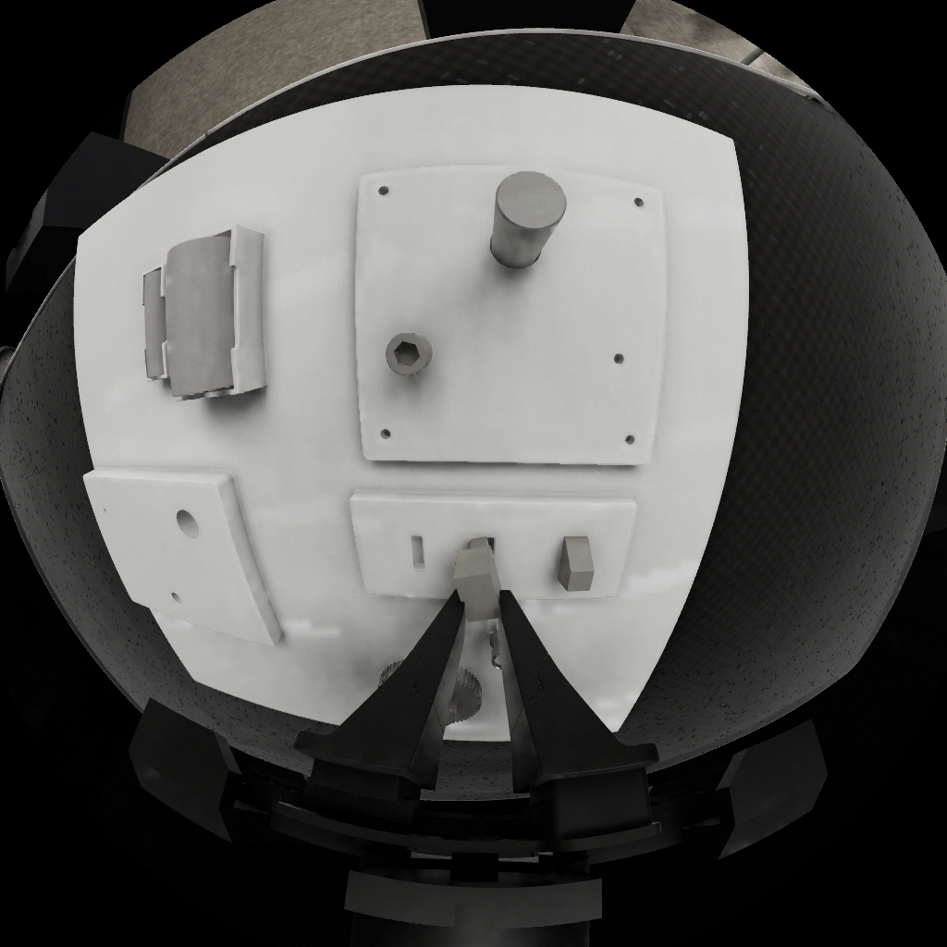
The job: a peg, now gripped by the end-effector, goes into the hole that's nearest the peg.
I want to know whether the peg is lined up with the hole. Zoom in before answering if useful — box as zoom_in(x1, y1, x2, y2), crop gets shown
zoom_in(410, 470, 550, 610)
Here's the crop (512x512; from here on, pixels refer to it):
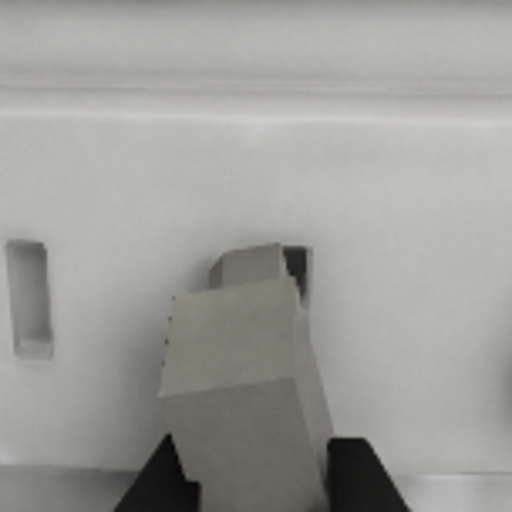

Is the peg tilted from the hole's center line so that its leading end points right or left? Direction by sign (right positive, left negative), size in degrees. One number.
+1

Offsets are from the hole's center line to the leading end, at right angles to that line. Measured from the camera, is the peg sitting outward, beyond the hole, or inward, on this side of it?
Inward

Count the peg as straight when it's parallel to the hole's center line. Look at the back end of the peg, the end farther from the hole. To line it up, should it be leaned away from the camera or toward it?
Toward it

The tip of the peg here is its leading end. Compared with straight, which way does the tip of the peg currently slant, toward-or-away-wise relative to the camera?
Toward the camera

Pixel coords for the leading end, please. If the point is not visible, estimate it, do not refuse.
(259, 310)

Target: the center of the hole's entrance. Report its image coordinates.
(263, 317)

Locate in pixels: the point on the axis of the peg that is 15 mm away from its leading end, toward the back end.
(255, 397)

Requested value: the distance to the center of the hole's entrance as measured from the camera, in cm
14.7 cm

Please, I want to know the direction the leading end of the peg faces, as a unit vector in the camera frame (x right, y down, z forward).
[0.05, -0.39, 0.92]

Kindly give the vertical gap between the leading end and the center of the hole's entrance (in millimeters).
4 mm

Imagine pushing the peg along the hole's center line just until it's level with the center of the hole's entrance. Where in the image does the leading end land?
(259, 290)
